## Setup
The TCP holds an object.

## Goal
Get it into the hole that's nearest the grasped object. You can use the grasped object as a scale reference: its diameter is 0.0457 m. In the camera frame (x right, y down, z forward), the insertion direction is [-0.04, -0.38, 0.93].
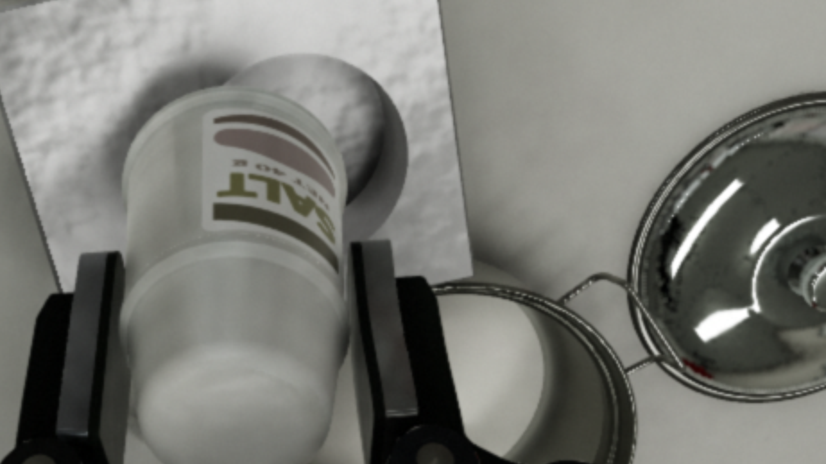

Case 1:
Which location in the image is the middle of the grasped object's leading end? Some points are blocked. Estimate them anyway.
[234, 188]
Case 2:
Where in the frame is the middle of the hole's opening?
[298, 164]
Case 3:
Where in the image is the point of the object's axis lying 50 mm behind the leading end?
[230, 344]
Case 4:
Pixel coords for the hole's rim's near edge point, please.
[270, 57]
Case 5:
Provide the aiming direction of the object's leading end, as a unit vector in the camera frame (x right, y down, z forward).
[0.02, -0.57, 0.82]
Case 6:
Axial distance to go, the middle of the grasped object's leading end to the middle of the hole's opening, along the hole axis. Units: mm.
20 mm
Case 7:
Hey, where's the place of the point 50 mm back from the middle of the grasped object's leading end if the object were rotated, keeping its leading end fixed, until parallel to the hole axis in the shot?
[249, 283]
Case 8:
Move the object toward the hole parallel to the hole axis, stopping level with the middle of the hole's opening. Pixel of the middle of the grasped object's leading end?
[230, 162]
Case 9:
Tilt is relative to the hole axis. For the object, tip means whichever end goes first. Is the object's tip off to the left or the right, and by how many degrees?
The right, 6.6°
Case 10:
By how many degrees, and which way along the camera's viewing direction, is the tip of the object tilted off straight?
11.6° toward the camera
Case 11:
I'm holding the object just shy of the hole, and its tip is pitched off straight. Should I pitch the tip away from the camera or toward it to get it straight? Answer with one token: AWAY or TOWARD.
AWAY
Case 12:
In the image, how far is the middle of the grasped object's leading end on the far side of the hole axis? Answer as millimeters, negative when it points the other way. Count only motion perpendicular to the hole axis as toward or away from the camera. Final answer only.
-5
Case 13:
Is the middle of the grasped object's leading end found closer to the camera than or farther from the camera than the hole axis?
Closer
